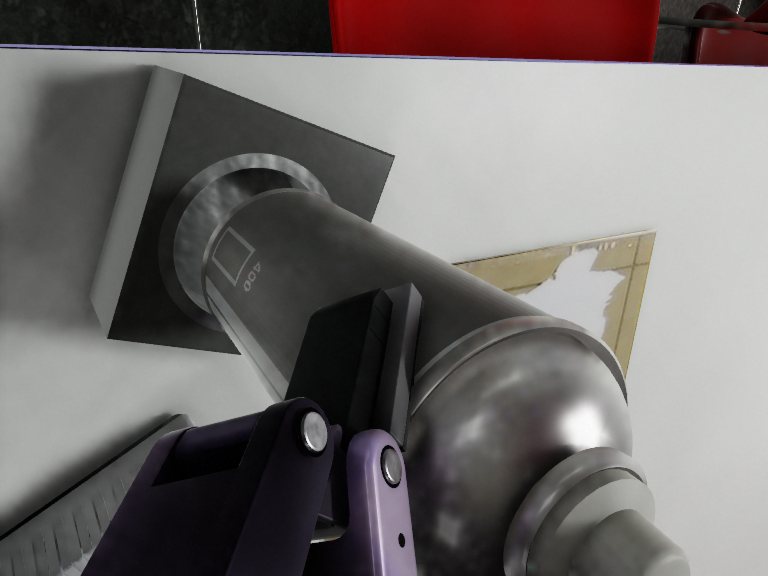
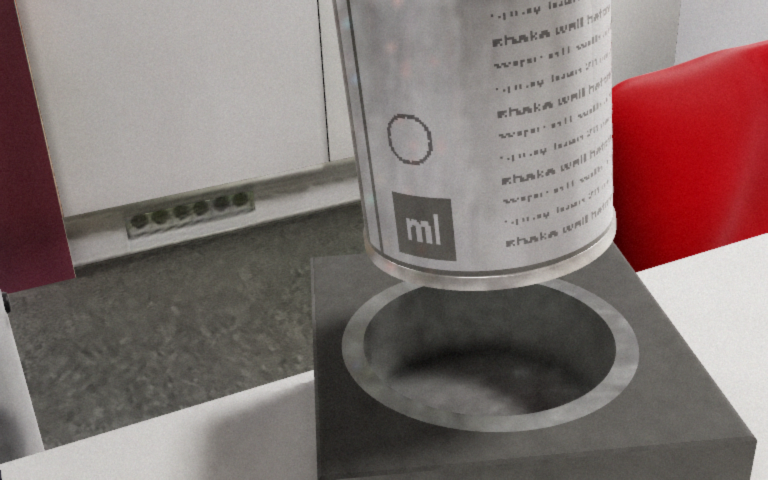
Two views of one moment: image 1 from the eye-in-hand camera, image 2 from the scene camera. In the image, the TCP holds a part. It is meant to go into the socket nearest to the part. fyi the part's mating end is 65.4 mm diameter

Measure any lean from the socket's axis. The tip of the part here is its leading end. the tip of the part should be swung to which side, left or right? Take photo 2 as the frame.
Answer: left
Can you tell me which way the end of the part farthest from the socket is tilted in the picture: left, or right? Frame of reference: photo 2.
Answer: Left
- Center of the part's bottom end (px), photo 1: (285, 270)
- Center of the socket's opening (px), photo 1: (255, 247)
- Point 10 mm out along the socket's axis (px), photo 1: (263, 254)
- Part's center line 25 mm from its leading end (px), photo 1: (308, 290)
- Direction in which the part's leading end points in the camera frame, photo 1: [-0.46, -0.31, 0.83]
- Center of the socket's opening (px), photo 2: (487, 338)
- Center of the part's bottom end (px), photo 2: (487, 229)
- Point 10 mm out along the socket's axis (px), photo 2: (488, 307)
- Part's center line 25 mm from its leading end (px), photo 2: (481, 139)
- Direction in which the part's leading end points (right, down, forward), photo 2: [0.12, 0.89, 0.43]
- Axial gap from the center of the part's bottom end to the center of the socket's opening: 33.5 mm
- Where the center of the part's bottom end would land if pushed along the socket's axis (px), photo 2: (486, 336)
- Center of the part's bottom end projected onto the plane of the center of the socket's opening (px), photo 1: (255, 245)
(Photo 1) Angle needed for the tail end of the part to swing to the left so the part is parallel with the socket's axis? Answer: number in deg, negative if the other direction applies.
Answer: -4
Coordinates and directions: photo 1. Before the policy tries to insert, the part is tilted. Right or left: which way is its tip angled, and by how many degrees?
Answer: Right, 4 degrees
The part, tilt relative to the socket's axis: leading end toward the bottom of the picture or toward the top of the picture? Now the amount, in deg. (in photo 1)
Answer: 3 degrees down
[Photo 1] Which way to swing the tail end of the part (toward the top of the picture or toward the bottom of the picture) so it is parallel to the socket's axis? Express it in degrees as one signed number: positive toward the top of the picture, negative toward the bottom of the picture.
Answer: -3
